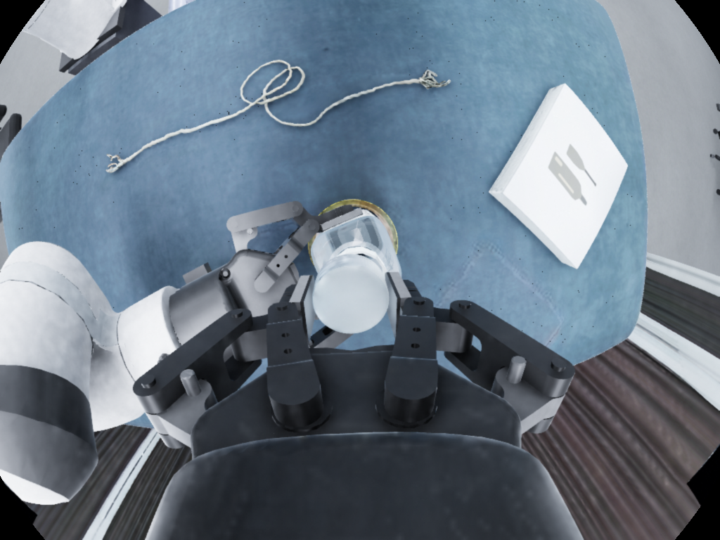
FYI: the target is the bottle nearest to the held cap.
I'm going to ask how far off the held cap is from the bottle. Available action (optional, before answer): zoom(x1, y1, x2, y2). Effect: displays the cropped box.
zoom(290, 230, 420, 360)
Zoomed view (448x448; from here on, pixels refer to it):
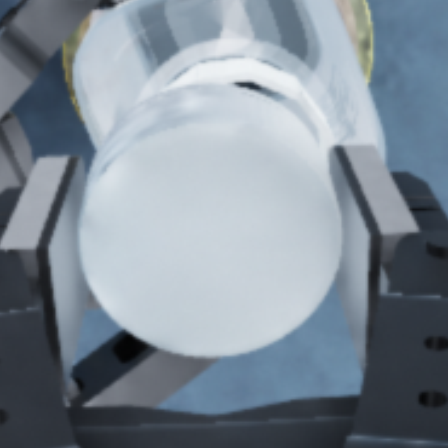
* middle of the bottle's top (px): (236, 174)
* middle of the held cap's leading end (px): (209, 200)
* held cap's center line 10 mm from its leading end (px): (209, 225)
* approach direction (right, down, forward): [-0.03, -0.25, 0.97]
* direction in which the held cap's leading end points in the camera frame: [-0.04, -0.33, 0.94]
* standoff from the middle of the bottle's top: 3.1 mm
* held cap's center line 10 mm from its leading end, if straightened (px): (209, 220)
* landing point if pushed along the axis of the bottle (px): (209, 194)
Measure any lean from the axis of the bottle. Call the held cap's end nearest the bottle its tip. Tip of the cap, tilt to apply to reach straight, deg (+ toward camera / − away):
-5°
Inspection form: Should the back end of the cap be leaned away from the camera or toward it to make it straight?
The back end should be leaned 5° toward the camera.
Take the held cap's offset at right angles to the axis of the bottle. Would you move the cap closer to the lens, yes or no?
Yes
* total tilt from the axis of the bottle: 5 degrees
